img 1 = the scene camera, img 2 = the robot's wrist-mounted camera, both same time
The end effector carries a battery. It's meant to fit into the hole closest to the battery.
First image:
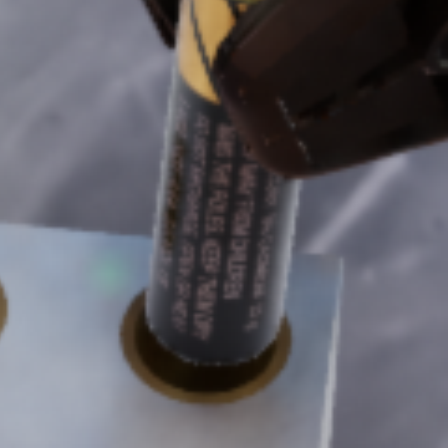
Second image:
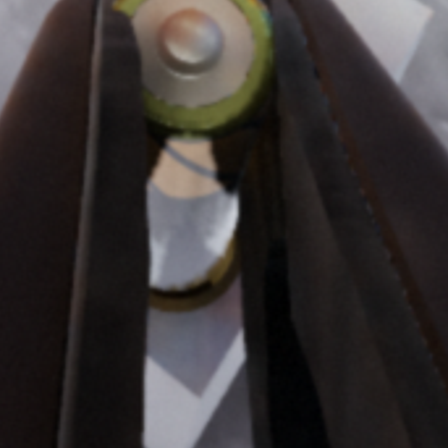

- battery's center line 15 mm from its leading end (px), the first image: x=228, y=191
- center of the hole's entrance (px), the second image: x=174, y=233
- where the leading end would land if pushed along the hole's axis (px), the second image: x=171, y=237
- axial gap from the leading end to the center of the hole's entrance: 2 mm
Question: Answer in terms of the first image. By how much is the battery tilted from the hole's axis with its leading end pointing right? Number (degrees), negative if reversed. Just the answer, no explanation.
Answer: -2.5
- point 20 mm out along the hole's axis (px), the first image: x=215, y=169
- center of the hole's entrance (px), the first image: x=205, y=336
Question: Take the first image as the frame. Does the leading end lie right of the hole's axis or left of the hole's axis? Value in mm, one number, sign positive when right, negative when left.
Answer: 0
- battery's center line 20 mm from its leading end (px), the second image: x=178, y=163
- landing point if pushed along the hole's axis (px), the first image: x=211, y=338
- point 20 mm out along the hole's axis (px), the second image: x=184, y=157
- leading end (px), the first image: x=212, y=318
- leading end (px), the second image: x=172, y=229
